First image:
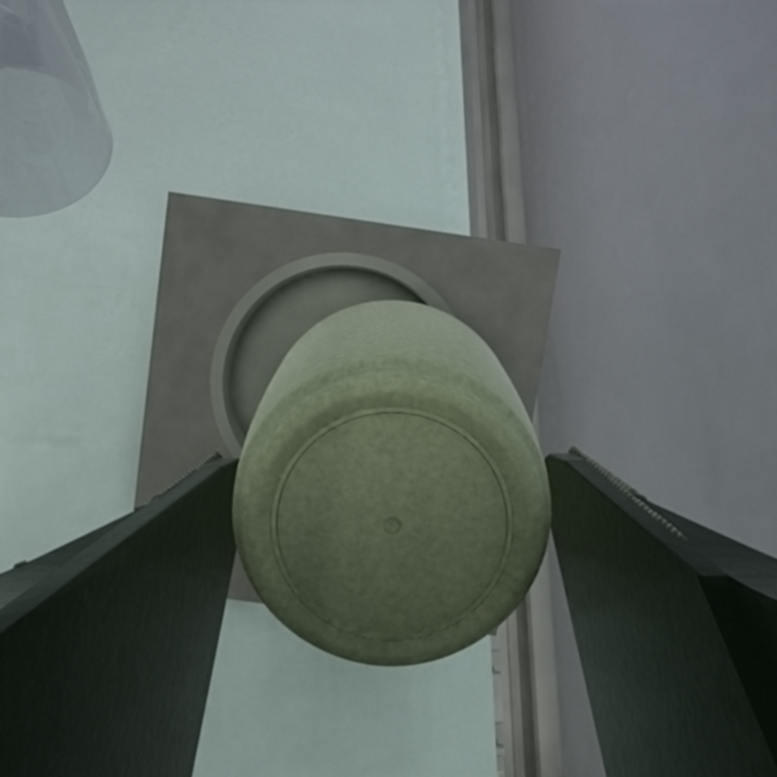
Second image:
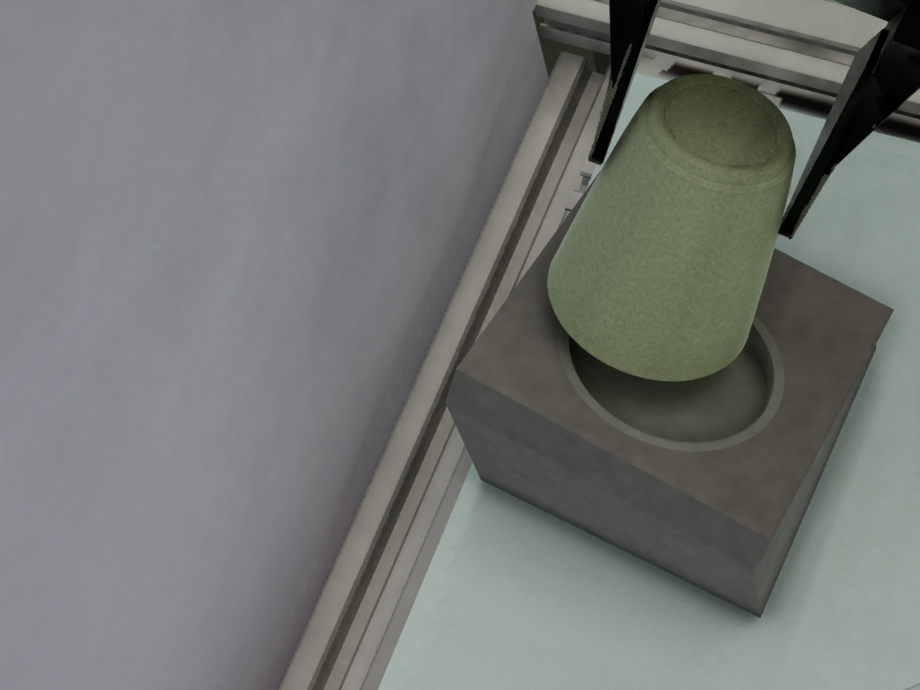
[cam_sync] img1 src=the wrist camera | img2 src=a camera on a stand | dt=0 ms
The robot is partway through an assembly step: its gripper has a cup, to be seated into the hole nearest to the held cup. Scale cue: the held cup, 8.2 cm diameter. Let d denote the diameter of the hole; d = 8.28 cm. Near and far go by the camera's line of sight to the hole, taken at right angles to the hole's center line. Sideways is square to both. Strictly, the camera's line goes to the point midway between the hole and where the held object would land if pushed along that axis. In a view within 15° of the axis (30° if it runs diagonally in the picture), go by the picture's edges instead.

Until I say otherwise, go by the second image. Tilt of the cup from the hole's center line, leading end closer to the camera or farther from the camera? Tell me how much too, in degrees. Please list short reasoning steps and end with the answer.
Leading end at (648, 300)
50 mm back along its center line: (685, 212)
If it were straight, that would be at (684, 214)
The difference has a component of 2.7 px farther from the camera
At about 1.86 px/mm, that's 2.7 / 1.86 = 1.5 mm
Its tail end leans asin(1.5 / 50) = 2° that way, so its leading end points closer to the camera
Final answer: 2 deg closer
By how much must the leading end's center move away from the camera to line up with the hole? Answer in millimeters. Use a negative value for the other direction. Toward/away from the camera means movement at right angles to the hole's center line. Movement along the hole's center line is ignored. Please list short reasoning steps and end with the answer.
Leading end at (648, 300), hole at (672, 356)
Gap along the axis ≈ 11.9 mm
Pushed straight in, it lands at (641, 320)
Its miss has a component of 22.0 px farther from the camera
Scale that way ≈ 1.87 px/mm
Offset = 22.0 / 1.87 = 11.8 mm
Final answer: -11.8
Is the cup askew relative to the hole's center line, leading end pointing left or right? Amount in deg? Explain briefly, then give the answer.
Leading end at (648, 300)
50 mm back along its center line: (685, 212)
If it were straight, that would be at (684, 214)
The difference has a component of 0.4 px right
At about 2.69 px/mm, that's 0.4 / 2.69 = 0.1 mm
Its tail end leans asin(0.1 / 50) = 0° that way
Final answer: 0 deg
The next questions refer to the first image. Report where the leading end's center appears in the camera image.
(390, 426)
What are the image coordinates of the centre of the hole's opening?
(342, 386)
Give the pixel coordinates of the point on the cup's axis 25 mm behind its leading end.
(390, 442)
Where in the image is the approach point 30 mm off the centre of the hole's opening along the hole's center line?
(335, 395)
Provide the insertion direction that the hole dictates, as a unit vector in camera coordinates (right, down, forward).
[0.00, -0.09, 1.00]
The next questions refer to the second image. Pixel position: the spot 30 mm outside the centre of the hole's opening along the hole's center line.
(693, 307)
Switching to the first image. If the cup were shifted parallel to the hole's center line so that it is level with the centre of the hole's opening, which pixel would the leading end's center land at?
(390, 421)
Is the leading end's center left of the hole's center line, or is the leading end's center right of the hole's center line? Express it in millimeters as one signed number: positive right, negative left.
16.6
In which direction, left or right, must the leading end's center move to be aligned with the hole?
Left
